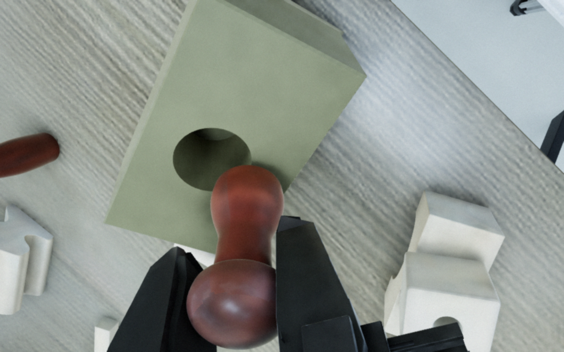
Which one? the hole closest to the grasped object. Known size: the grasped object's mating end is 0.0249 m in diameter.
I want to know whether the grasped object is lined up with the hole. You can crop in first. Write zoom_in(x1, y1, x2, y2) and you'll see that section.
zoom_in(50, 42, 360, 352)
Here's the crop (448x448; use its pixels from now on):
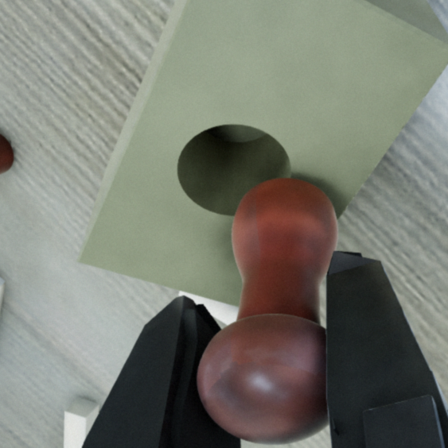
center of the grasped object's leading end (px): [286, 215]
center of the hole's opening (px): [234, 172]
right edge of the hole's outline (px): [291, 171]
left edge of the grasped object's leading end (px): [237, 214]
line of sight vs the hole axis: 36°
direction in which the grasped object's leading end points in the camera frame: [-0.02, -0.61, 0.79]
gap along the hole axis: 0.0023 m
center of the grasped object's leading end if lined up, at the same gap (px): [234, 178]
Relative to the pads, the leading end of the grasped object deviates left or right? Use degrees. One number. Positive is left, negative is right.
-2
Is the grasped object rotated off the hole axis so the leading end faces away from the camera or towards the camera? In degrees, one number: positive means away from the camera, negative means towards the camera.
0
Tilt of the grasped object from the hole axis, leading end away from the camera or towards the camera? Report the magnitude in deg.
0°
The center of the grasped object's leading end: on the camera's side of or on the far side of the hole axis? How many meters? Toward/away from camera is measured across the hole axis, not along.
far side, 0.0116 m
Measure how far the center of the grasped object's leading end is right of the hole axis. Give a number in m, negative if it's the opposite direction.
0.0120
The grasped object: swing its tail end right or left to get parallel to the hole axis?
right
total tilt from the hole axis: 5°
